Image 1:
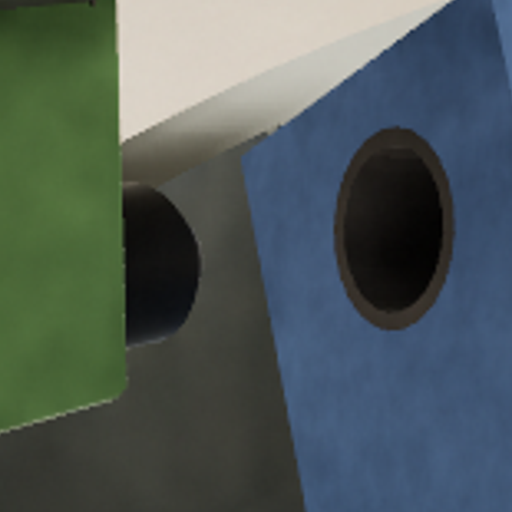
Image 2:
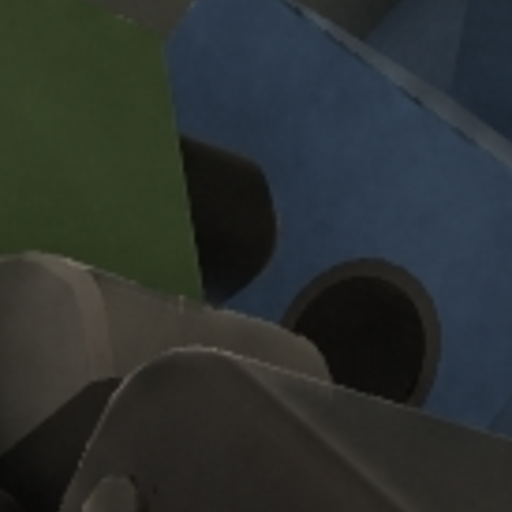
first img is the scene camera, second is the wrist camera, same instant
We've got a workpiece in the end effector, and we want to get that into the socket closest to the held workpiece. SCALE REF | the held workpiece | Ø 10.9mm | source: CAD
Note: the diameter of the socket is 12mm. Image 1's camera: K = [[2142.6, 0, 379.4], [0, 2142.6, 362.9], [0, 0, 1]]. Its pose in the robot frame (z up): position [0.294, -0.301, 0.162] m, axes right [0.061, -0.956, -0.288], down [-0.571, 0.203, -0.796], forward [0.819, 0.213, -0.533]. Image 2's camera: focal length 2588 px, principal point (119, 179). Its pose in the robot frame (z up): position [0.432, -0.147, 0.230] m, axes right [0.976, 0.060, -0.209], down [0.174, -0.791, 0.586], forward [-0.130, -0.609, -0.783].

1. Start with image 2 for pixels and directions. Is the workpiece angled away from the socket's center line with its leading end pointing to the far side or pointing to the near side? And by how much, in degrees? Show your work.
If it were straight, the workpiece would be seen about 39° from end-on
It's seen about 54° from end-on
Its rear end leans 54 - 39 = 15° to the far side, so its leading end points to the near side
Answer: Near side, 15°
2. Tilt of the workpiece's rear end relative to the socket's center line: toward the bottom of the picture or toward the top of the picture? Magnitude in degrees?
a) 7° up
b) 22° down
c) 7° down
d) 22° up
c
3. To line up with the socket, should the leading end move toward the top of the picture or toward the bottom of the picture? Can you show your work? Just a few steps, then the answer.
Leading end at (251, 241), socket at (353, 355)
Gap along the axis ≈ 16.3 mm
Pushed straight in, it lands at (377, 303)
Its miss has a component of 57.2 px toward the top of the picture
Scale that way ≈ 13.78 px/mm
Offset = 57.2 / 13.78 = 4.2 mm
Answer: Down
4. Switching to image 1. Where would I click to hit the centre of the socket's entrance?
(391, 229)
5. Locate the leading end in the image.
(171, 256)
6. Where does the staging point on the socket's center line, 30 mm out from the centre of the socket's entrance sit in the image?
(14, 218)
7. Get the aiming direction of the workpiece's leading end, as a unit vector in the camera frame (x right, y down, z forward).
[0.64, -0.17, 0.75]
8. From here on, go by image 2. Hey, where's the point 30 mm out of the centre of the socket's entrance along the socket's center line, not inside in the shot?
(103, 241)
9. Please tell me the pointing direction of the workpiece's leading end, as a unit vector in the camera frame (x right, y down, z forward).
[0.80, 0.26, 0.55]
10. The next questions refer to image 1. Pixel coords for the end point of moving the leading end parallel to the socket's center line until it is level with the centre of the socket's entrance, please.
(363, 260)
